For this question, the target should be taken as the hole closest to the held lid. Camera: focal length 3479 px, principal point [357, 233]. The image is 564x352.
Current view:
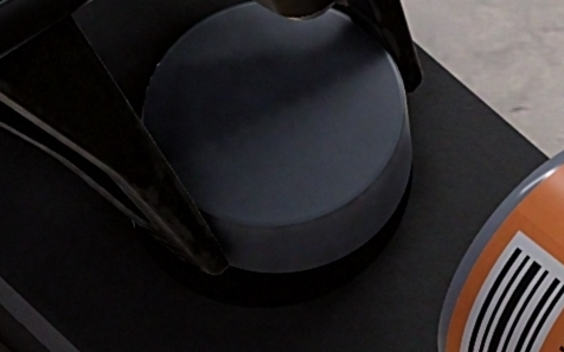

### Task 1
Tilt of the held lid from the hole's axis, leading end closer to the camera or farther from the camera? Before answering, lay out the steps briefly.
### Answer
If it were straight, the held lid would be seen about 24° from end-on
It's seen about 29° from end-on
Its back end leans 29 - 24 = 5° farther from the camera, so its leading end points closer to the camera
Answer: Closer
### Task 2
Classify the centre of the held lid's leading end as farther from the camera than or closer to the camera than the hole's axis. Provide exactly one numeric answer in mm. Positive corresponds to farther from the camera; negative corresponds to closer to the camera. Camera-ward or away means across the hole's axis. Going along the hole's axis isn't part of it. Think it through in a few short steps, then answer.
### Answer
Leading end at [281, 156], hole at [268, 171]
Gap along the axis ≈ 8.2 mm
Pushed straight in, it lands at [286, 173]
Its miss has a component of 6.3 px closer to the camera
Scale that way ≈ 4.81 px/mm
Offset = 6.3 / 4.81 = 1.3 mm
Answer: -1.3
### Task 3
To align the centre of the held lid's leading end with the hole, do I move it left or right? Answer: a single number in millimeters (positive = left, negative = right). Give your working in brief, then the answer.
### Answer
Leading end at [281, 156], hole at [268, 171]
Gap along the axis ≈ 8.2 mm
Pushed straight in, it lands at [286, 173]
Its miss has a component of 17.1 px right
Scale that way ≈ 5.26 px/mm
Offset = 17.1 / 5.26 = 3.3 mm
Answer: 3.3
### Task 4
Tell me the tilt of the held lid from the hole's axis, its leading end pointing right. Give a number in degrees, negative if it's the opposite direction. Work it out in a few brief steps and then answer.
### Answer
Leading end at [281, 156]
10 mm back along its center line: [277, 130]
If it were straight, that would be at [276, 135]
The difference has a component of 1.7 px right
At about 5.4 px/mm, that's 1.7 / 5.4 = 0.3 mm
Its back end leans asin(0.3 / 10) = 2° that way, so its leading end points left
Answer: -2
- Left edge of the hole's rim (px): [128, 207]
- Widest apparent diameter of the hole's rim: 289 px
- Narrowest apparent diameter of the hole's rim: 262 px
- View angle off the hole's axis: 24°
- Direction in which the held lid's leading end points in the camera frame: [0.07, 0.46, 0.89]
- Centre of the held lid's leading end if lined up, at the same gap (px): [263, 154]
